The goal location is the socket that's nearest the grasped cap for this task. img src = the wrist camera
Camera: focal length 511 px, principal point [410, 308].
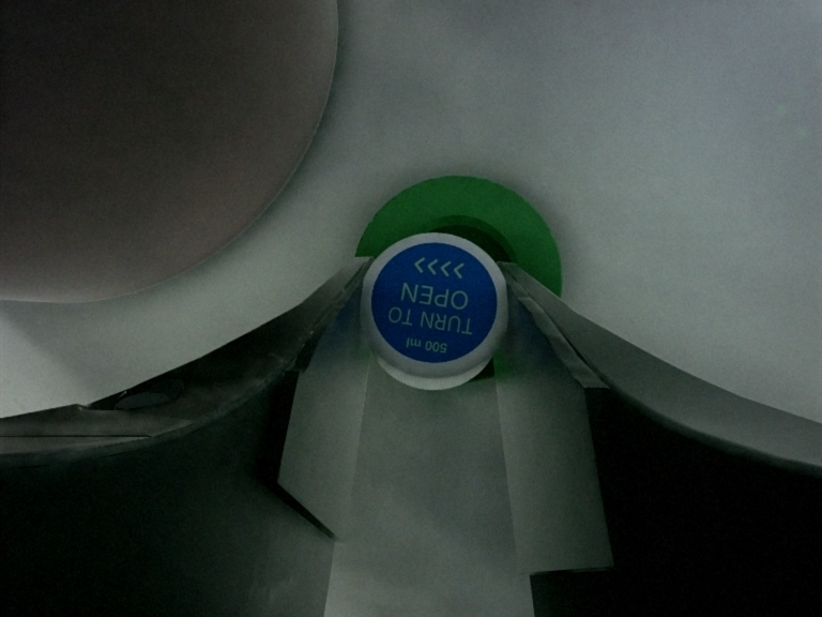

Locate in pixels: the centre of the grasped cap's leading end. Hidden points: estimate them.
[432, 322]
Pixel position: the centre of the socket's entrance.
[455, 277]
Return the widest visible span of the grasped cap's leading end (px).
135 px
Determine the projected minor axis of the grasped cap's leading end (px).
130 px
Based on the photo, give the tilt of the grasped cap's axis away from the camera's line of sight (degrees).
15°
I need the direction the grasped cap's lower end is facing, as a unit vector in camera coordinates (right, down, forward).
[0.03, 0.28, 0.96]
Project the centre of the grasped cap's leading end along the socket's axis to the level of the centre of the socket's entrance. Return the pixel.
[435, 326]
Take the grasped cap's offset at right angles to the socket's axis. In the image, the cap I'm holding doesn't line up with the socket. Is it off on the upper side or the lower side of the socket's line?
lower
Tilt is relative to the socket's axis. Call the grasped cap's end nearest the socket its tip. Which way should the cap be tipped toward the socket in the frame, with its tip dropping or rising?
rising
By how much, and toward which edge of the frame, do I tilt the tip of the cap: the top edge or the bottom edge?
11° toward the top edge
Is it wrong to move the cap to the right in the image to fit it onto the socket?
No
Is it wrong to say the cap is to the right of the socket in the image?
Yes
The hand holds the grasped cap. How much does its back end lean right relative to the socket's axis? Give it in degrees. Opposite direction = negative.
+4
